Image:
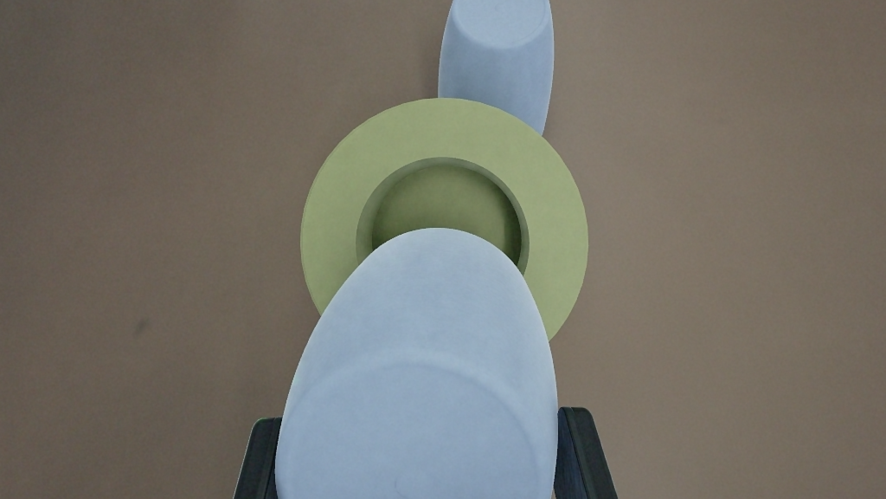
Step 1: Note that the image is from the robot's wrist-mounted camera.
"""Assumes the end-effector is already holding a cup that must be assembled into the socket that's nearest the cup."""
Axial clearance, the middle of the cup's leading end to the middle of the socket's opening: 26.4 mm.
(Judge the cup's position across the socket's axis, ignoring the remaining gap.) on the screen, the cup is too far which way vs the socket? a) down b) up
a
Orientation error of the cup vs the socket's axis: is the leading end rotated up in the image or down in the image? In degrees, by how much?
4.0° up
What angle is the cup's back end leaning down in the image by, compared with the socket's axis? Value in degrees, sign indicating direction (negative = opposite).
4.0
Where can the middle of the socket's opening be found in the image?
(441, 245)
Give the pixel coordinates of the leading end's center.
(437, 324)
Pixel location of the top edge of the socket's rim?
(441, 156)
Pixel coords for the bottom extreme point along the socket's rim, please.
(441, 331)
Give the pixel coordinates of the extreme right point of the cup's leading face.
(535, 324)
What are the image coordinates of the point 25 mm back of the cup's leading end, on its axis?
(434, 344)
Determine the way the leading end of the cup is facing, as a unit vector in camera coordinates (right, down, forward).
[0.04, -0.14, 0.99]
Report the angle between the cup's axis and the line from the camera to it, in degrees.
16.8
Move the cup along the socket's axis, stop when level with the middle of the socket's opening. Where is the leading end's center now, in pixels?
(441, 311)
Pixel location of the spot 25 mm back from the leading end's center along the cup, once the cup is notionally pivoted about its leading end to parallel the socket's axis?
(432, 339)
